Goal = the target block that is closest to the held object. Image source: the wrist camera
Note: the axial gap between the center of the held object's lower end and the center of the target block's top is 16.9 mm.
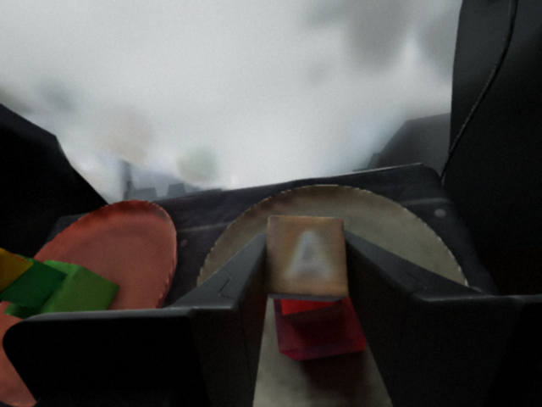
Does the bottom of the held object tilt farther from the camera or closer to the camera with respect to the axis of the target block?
Farther
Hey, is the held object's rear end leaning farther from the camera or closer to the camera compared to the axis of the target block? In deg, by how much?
Closer, 16 degrees
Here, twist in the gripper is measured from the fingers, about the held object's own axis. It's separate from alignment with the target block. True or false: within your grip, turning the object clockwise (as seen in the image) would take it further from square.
True
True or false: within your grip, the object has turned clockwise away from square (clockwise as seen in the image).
True
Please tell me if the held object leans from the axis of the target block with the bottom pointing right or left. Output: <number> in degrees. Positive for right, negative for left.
-7
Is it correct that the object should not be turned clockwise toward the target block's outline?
Yes
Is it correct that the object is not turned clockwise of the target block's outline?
No
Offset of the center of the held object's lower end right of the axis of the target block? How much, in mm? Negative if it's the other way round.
+0.1
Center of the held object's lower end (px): [301, 267]
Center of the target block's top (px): [306, 280]
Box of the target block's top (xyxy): [275, 248, 343, 315]
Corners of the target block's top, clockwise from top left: [275, 260], [327, 248], [343, 304], [282, 315]
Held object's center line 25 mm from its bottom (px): [304, 255]
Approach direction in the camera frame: [0.25, 0.60, 0.76]
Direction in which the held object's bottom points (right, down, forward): [0.06, 0.42, 0.91]
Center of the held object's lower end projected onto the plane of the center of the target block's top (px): [306, 280]
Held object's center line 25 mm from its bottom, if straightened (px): [291, 241]
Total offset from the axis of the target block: 0.1 mm
